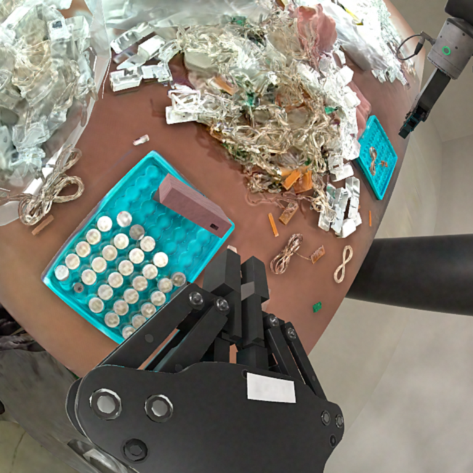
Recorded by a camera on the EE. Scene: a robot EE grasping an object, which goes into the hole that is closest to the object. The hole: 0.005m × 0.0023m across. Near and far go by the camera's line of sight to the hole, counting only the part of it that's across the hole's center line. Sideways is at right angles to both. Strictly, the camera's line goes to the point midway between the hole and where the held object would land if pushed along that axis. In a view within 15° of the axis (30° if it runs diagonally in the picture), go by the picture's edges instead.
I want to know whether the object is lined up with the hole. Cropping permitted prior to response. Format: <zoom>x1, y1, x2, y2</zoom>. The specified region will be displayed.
<zoom>180, 190, 280, 290</zoom>
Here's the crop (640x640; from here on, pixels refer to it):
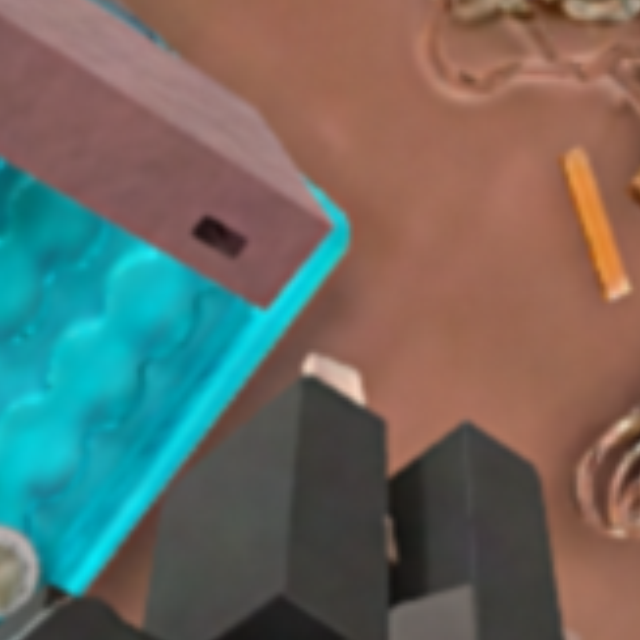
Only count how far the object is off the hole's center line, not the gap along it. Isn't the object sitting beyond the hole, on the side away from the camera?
Yes
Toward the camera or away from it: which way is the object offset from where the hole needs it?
Away
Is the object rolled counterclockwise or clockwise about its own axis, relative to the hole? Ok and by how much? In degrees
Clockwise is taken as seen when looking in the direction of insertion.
counterclockwise, 12 degrees
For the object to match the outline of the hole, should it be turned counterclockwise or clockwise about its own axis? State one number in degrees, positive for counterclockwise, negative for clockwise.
-12
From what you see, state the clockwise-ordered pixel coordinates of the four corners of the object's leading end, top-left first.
(311, 350), (359, 369), (350, 384), (301, 365)
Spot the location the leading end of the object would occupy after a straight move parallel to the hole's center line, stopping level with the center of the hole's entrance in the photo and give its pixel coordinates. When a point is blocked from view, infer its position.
(261, 245)
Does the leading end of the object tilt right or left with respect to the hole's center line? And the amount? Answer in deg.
Hard to tell from this view: somewhere between 13 degrees left and 23 degrees right. I'd look again from closer, or from another side.
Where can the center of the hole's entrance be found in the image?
(219, 237)
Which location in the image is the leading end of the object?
(330, 367)
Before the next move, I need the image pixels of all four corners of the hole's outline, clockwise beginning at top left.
(205, 213), (249, 240), (234, 260), (189, 234)
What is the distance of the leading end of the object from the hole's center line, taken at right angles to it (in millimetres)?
4 mm
